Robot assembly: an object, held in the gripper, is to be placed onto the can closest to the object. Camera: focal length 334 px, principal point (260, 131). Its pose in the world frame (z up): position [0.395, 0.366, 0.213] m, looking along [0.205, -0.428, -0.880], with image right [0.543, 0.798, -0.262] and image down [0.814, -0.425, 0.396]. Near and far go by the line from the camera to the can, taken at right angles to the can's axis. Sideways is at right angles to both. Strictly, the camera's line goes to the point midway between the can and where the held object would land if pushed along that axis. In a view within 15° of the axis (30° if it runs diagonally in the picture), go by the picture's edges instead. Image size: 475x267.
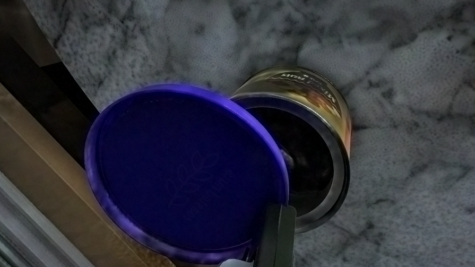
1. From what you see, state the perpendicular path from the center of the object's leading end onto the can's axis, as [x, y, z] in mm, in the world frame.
[25.9, 11.7, 0.0]

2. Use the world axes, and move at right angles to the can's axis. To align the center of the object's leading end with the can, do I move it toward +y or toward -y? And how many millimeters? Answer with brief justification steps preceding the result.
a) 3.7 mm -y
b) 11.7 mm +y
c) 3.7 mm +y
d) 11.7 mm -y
Move to the right ≈ 28.4 mm, along [0.90, 0.43, 0.00]
Move further from the camera ≈ 0.6 mm, along [0.43, -0.90, 0.00]
y: 28.4 × 0.43 + 0.6 × -0.9 = 11.7 mm
=> b

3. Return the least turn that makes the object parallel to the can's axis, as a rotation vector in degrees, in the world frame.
[2, -5, 0]
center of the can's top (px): (266, 171)
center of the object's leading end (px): (190, 178)
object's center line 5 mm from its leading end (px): (185, 184)
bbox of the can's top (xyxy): [192, 94, 349, 236]
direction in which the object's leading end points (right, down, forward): [0.18, -0.45, 0.87]
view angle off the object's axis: 41°

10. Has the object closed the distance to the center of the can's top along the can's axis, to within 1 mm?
no
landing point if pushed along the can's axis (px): (222, 141)
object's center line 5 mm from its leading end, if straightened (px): (185, 184)
